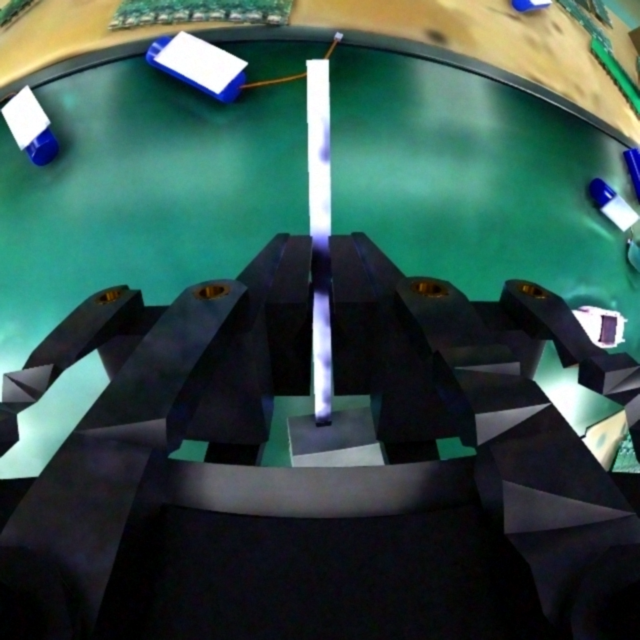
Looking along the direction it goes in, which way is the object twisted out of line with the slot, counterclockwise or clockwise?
It's twisted 10° clockwise out of line.
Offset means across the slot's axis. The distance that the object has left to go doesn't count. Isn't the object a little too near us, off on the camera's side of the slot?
No
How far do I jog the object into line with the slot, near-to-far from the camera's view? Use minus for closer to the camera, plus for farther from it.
-1.8 mm
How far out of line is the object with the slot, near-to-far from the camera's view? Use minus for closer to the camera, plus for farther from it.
+1.8 mm
